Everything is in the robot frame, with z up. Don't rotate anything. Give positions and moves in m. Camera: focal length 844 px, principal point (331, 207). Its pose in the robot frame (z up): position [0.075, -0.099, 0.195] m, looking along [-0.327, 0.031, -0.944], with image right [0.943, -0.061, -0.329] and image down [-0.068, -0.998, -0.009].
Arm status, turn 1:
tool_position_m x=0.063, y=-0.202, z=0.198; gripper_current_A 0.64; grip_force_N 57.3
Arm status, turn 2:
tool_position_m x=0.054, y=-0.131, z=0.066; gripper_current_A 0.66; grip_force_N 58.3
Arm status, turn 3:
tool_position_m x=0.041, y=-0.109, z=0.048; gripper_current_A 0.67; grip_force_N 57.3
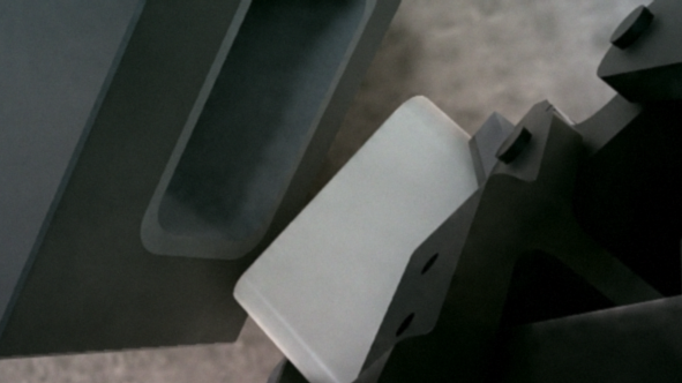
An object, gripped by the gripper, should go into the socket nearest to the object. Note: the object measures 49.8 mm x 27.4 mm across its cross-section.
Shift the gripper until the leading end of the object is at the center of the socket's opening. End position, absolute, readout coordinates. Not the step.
x=0.036, y=-0.092, z=0.069

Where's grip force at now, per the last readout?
57.3 N
